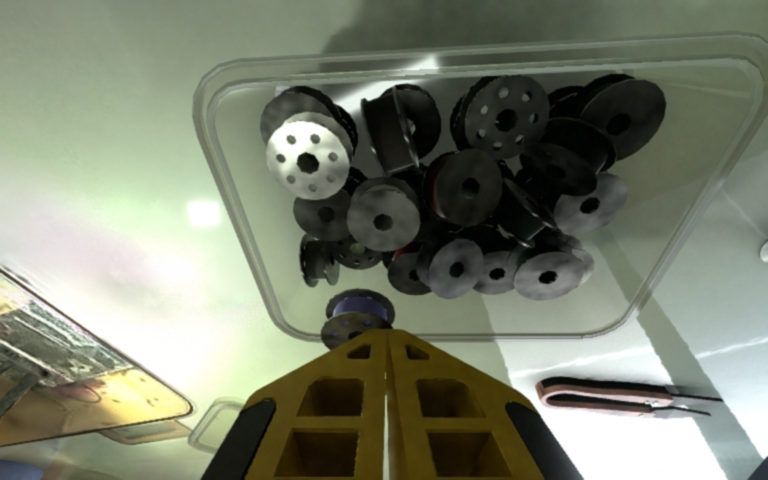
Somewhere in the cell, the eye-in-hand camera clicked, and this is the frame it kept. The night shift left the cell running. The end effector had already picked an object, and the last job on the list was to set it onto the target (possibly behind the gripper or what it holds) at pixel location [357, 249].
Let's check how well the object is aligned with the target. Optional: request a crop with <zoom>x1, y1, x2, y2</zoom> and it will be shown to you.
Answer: <zoom>270, 200, 430, 360</zoom>
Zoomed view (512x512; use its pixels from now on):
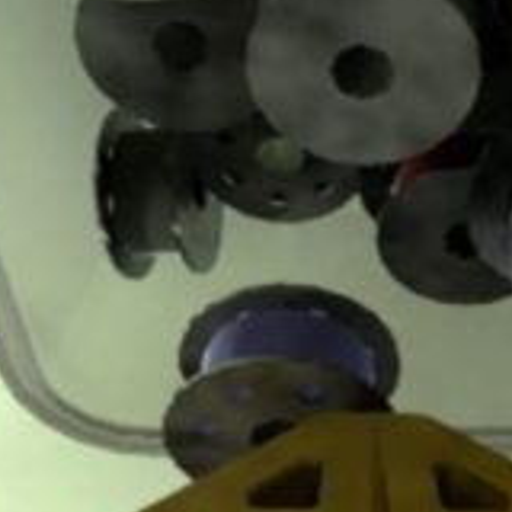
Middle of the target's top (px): (280, 157)
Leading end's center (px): (290, 362)
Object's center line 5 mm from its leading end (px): (285, 405)
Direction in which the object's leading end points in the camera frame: [0.02, -0.59, 0.80]
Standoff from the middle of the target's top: 30 mm
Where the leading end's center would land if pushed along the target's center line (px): (313, 164)
